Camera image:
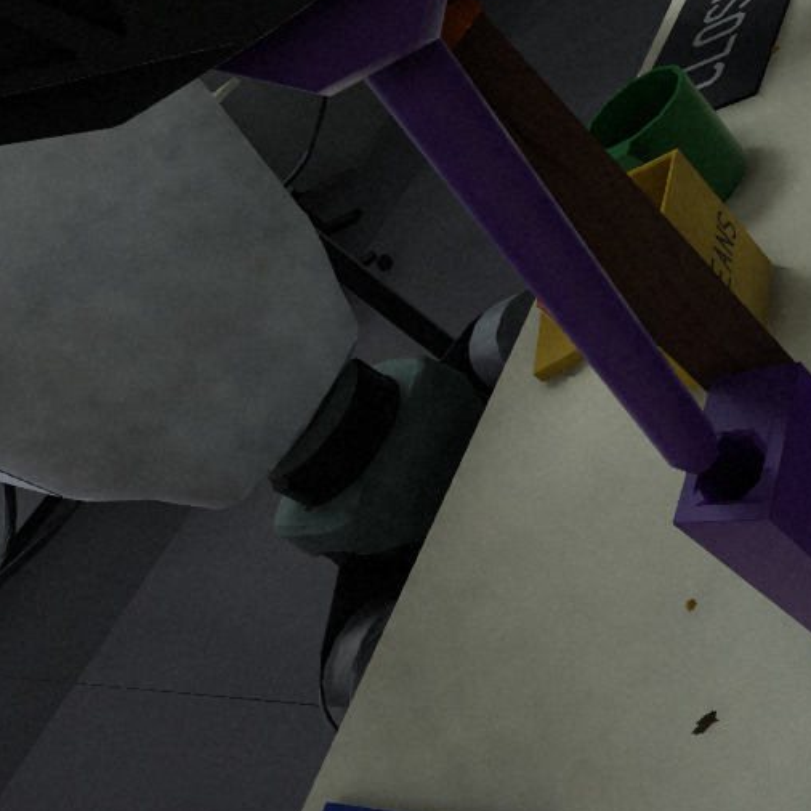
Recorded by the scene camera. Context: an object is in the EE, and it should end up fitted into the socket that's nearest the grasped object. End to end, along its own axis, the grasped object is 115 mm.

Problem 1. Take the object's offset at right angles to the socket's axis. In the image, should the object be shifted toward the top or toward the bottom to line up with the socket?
Toward the top
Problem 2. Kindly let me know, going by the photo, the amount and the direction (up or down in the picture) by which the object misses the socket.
Down, 2 mm
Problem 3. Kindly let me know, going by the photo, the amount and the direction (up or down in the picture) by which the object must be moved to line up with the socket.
Up, 2 mm
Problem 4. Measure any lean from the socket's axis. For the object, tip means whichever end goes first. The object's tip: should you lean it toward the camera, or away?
toward
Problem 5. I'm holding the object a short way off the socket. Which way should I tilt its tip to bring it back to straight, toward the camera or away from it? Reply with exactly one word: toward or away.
toward
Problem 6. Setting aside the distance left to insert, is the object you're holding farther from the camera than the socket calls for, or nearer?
Farther
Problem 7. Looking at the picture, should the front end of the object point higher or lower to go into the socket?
higher
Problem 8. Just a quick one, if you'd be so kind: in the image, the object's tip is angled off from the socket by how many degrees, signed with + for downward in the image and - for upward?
+8.0°
